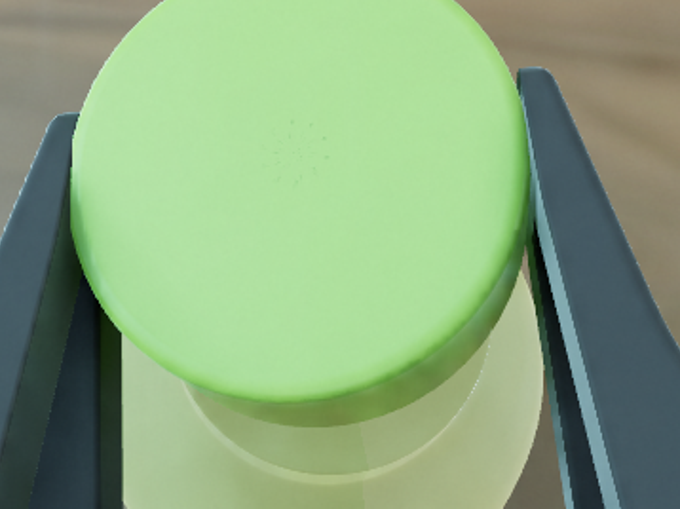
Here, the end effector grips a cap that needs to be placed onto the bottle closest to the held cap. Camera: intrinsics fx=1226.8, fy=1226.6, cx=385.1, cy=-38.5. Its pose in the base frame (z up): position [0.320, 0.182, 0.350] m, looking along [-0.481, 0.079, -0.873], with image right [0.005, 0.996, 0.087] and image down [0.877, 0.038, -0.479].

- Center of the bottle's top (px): (332,298)
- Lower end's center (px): (322,212)
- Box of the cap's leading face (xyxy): [121, 26, 527, 427]
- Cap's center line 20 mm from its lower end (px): (297,159)
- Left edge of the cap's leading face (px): (122,216)
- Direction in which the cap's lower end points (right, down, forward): [0.08, 0.45, 0.89]
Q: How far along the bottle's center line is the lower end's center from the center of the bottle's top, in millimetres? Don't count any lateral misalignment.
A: Hard to tell from nearly end-on: probably 3 to 20 mm. A side view would settle it.
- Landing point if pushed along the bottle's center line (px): (317,246)
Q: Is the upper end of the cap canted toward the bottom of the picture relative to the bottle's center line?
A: Yes
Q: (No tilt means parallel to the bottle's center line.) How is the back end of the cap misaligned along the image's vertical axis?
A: Tilted down
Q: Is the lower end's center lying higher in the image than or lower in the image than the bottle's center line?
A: Higher
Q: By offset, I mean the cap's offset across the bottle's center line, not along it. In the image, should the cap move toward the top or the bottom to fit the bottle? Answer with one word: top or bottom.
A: bottom
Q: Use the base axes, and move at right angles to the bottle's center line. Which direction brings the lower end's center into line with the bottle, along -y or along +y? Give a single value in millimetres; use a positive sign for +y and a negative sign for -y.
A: 2
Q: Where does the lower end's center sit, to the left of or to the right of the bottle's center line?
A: Left
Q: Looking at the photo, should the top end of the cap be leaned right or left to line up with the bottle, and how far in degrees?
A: Right, 9.8°
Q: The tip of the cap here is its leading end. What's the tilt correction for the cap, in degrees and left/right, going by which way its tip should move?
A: 9.8° left
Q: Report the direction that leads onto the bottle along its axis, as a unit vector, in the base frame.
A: [0.00, 0.00, -1.00]
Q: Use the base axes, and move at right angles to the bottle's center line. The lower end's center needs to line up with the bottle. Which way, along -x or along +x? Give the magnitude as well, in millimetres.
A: +x, 7 mm
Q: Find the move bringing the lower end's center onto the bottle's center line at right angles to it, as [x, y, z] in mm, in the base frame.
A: [6.6, 2.1, 0.0]
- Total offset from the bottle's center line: 7 mm
